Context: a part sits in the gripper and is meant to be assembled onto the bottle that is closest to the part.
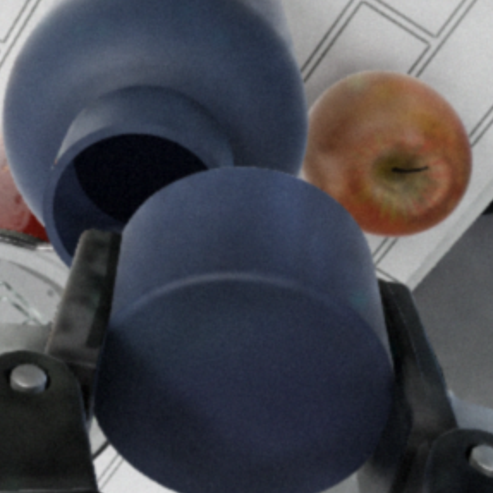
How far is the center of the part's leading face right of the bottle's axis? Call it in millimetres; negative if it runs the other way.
19.1
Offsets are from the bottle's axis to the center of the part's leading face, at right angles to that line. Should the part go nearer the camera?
No
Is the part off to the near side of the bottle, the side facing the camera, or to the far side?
near
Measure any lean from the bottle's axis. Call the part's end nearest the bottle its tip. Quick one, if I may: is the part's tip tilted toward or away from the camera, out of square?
Toward
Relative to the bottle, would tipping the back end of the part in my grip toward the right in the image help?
Yes
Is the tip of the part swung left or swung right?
It's swung right.
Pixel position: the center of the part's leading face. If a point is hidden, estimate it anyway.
(242, 276)
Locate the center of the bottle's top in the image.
(138, 213)
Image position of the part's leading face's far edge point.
(232, 375)
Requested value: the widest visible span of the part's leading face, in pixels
259
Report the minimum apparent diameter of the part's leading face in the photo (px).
211
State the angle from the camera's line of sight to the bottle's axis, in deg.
27
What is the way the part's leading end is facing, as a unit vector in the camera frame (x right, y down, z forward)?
[0.09, -0.43, 0.90]
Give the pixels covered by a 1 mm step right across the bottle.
5.3
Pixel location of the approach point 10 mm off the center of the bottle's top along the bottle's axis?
(133, 238)
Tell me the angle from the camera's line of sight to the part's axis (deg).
37
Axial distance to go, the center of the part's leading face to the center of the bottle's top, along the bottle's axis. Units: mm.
22.7 mm
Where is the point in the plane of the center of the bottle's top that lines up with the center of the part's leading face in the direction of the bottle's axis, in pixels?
(239, 214)
